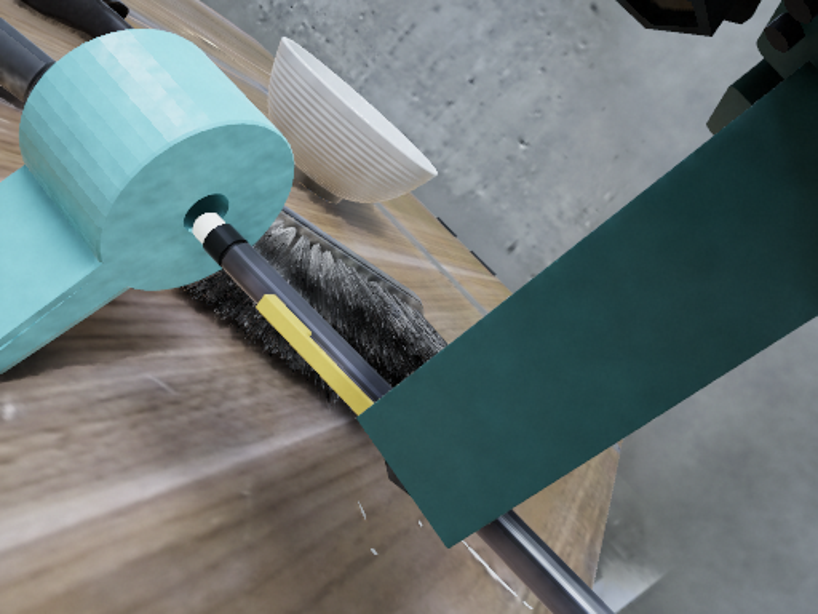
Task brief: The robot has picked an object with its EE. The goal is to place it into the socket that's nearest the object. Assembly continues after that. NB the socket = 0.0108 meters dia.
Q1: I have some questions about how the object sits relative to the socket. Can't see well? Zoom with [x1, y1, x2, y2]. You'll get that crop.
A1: [120, 130, 320, 330]
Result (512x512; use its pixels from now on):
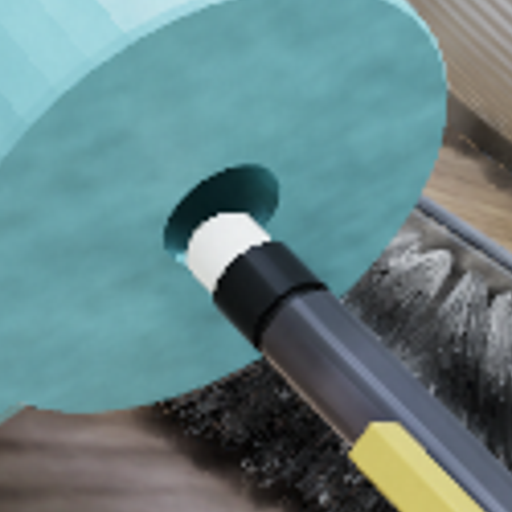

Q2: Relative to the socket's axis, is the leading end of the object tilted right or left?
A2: left

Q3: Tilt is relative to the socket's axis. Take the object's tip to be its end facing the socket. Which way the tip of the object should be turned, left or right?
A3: It should be turned to the right.

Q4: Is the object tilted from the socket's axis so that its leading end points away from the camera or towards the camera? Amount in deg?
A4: 1.2° away

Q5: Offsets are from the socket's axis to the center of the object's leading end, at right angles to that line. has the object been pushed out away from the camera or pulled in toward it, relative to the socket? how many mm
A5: pulled in toward the camera, 2.7 mm

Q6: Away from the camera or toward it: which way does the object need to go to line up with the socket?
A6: away
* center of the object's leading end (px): (214, 238)
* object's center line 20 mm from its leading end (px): (373, 402)
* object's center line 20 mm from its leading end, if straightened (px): (363, 413)
